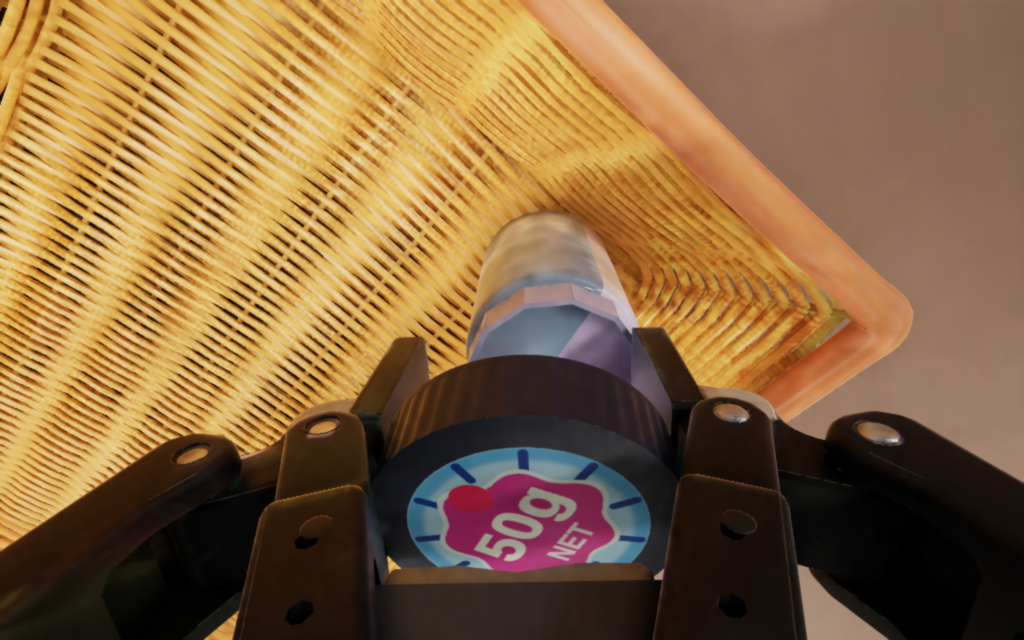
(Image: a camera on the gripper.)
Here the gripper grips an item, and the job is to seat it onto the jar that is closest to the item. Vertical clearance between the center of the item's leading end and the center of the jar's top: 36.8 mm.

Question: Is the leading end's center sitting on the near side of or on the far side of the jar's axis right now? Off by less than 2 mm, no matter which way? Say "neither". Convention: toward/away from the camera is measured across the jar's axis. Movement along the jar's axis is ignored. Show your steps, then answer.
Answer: Leading end at [527, 463], jar at [555, 380]
Gap along the axis ≈ 36.8 mm
Pushed straight on, it lands at [527, 359]
Its miss has a component of 21.9 px to the near side
Scale that way ≈ 3.37 px/mm
Offset = 21.9 / 3.37 = 6.5 mm
So: Near side
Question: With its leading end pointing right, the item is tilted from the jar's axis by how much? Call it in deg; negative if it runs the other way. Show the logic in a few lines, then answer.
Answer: Leading end at [527, 463]
10 mm back along its center line: [526, 511]
If it were straight, that would be at [527, 505]
The difference has a component of 1.2 px left
At about 5.97 px/mm, that's 1.2 / 5.97 = 0.2 mm
Its rear end leans asin(0.2 / 10) = 1° that way, so its leading end points right
So: 1
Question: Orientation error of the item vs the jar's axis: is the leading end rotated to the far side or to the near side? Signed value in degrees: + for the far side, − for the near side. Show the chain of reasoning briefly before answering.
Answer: If it were straight, the item would be seen about 43° from end-on
It's seen about 50° from end-on
Its rear end leans 50 - 43 = 7° to the far side, so its leading end points to the near side
So: -7
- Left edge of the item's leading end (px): [390, 465]
